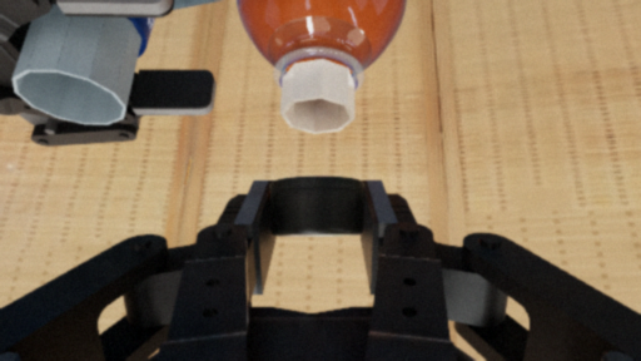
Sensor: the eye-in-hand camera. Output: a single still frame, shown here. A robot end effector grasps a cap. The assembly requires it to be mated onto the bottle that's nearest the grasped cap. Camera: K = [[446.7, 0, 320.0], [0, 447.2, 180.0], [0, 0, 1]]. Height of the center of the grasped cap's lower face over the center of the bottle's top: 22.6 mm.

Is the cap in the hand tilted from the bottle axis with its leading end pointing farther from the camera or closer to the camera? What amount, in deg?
closer, 13.1°
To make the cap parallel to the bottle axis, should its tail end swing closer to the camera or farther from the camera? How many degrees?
closer, 13.1°
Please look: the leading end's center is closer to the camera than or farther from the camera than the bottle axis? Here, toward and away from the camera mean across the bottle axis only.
farther
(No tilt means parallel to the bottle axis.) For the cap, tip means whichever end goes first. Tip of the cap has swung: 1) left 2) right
1
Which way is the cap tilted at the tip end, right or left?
Left
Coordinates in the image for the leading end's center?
[316, 183]
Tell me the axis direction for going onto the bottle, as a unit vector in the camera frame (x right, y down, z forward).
[0.03, -0.93, 0.37]
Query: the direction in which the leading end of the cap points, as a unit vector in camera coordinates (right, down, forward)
[-0.01, -0.99, 0.15]
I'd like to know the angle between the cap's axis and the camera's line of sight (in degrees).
81.7°
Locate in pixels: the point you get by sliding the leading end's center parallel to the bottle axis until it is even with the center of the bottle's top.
[318, 122]
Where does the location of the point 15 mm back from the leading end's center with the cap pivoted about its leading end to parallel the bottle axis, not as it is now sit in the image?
[315, 227]
